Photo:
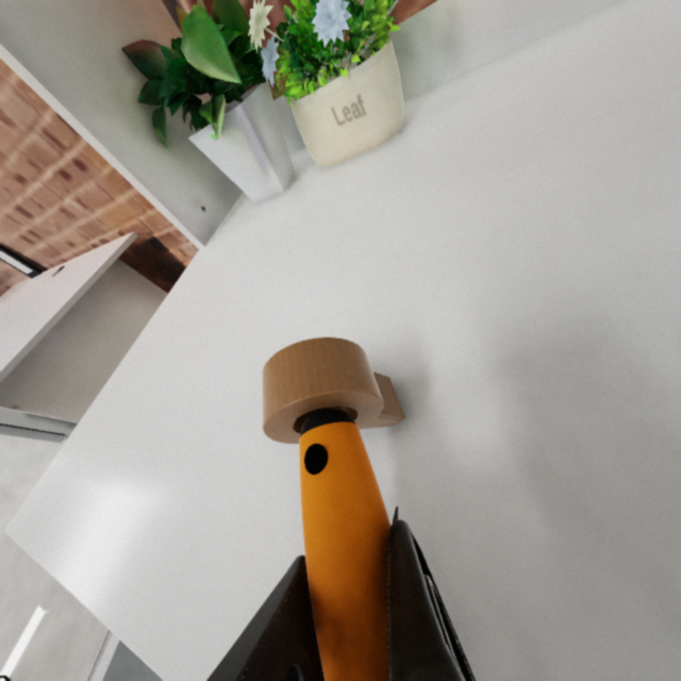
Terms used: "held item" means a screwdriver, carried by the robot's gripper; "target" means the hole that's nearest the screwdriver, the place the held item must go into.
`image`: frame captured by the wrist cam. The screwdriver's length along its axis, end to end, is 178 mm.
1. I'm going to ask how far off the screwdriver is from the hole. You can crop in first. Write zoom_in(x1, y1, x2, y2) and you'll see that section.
zoom_in(140, 281, 540, 681)
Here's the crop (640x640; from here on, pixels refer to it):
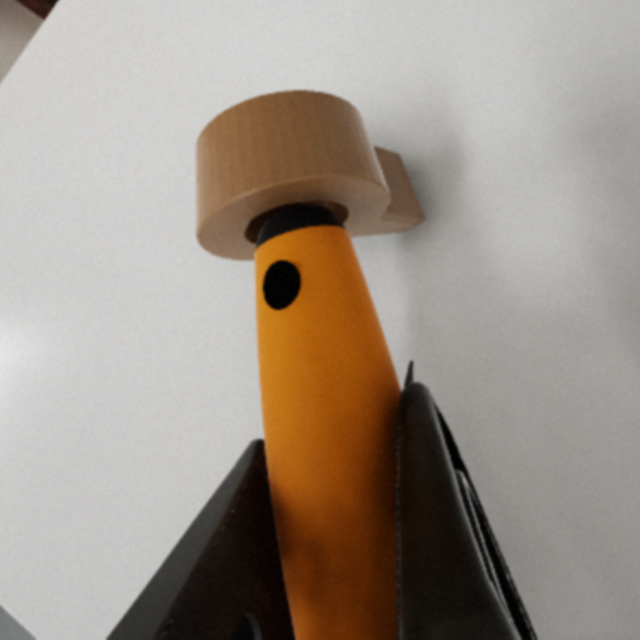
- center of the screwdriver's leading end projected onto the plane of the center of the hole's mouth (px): (296, 214)
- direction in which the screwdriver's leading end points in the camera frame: [-0.22, -0.76, 0.61]
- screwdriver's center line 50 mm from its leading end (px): (353, 511)
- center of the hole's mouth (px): (297, 225)

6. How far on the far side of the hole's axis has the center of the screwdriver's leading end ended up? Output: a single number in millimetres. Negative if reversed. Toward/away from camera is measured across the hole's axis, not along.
-7.4

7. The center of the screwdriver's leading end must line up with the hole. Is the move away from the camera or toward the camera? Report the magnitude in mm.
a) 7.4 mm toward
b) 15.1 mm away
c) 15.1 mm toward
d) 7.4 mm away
d
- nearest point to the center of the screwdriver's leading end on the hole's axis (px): (298, 230)
